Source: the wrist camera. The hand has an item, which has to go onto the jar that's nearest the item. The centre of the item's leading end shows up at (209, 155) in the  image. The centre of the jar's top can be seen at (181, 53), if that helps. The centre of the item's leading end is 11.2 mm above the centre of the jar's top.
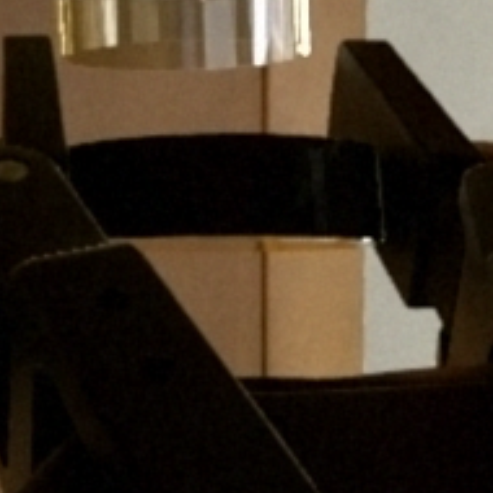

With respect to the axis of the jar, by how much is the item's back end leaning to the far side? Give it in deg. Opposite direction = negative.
-19
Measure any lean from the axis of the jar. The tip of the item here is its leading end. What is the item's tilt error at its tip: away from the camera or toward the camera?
The tip is off by 19° away from the camera.
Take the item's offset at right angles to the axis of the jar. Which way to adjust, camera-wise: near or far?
Far.
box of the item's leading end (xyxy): [49, 131, 377, 172]
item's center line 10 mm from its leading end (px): (213, 228)
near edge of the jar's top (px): (181, 70)
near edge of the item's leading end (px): (210, 132)
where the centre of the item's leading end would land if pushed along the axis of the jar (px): (205, 75)
